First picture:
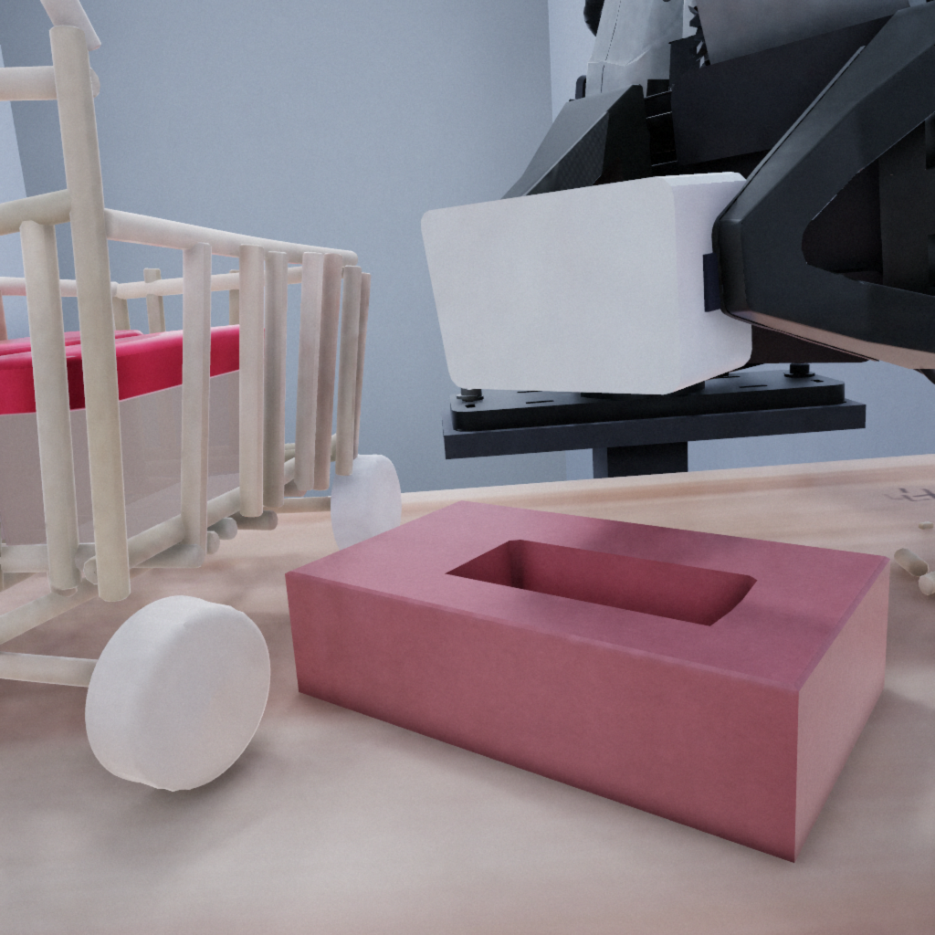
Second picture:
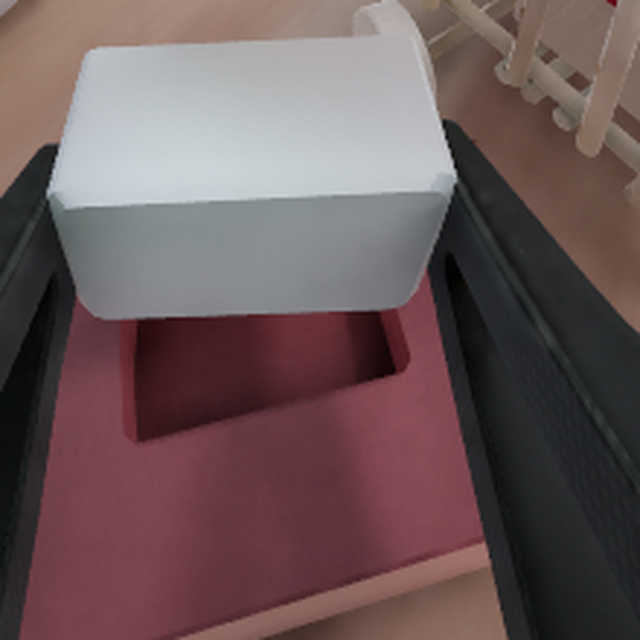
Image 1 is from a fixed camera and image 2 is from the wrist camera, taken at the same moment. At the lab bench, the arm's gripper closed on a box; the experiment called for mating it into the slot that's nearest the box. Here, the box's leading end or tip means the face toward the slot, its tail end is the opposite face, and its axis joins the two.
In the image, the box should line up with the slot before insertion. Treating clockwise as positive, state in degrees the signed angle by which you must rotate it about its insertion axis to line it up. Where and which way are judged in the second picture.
-9°
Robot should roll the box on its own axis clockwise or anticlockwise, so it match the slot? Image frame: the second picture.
anticlockwise
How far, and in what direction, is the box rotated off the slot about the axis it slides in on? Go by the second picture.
9 degrees clockwise
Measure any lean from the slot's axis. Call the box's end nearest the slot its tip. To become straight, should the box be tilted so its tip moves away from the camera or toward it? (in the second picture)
It should be tilted so its tip moves away from the camera.
